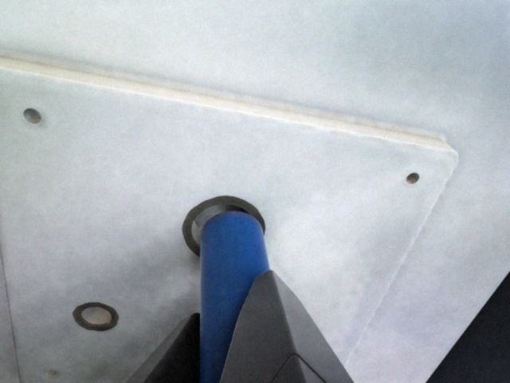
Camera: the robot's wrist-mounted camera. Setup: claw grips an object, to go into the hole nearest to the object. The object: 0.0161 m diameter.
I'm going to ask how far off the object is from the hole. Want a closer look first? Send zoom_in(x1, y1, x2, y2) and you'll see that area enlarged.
zoom_in(130, 150, 330, 350)
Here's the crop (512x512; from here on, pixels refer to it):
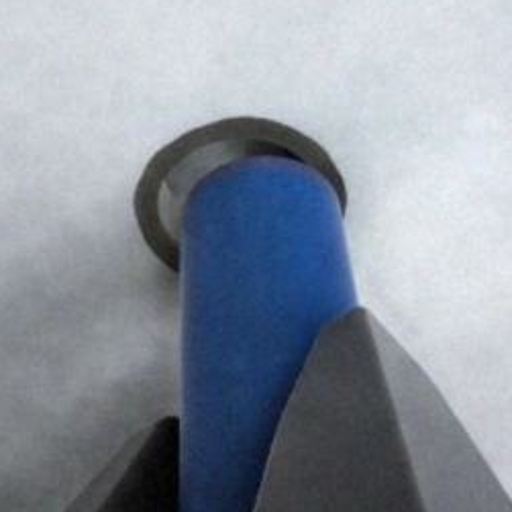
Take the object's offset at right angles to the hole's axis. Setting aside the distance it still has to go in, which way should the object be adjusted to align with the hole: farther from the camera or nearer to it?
Farther
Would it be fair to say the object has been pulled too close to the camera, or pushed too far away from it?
pulled
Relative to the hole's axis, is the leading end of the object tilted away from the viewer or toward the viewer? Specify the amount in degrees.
Toward, 3 deg
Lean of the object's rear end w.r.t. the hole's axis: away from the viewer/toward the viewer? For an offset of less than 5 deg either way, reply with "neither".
neither
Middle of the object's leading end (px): [260, 215]
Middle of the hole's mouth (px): [241, 207]
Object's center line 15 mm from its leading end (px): [271, 327]
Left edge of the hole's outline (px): [157, 212]
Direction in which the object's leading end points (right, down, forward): [-0.11, -0.57, 0.81]
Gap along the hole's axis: 2.6 mm
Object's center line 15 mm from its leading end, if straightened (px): [268, 321]
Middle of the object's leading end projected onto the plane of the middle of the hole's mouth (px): [259, 199]
